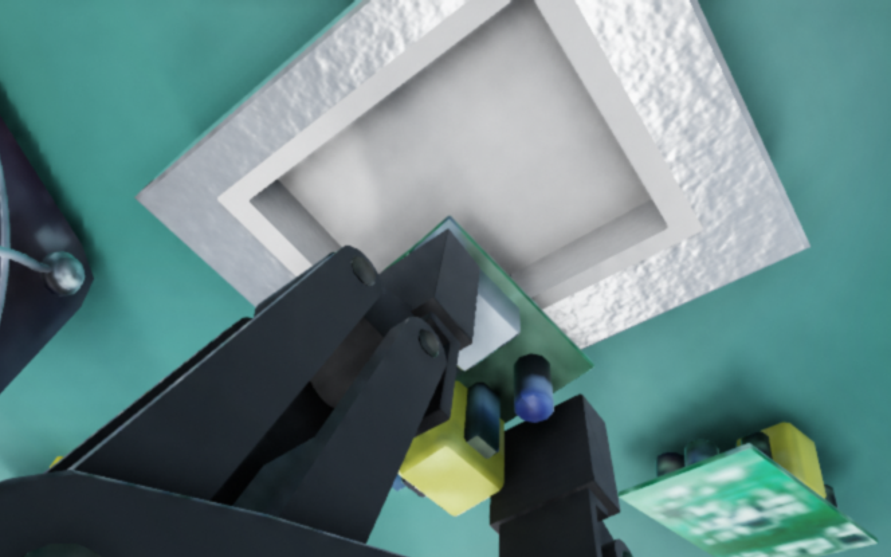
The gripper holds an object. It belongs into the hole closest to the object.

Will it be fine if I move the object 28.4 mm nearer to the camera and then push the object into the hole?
No. Swing the object's tail end 6.3° further from the camera, pivoting on its leading end. Roll it 6.8° clockwise, as seen from its tail end. Then make that move, and guide it straight in.
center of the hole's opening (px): (454, 213)
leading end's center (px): (420, 370)
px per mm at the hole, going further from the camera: 5.7
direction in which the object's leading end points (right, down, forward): [0.06, -0.54, 0.84]
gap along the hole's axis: 6.0 mm
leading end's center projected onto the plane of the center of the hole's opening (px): (425, 348)
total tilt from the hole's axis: 6.4°
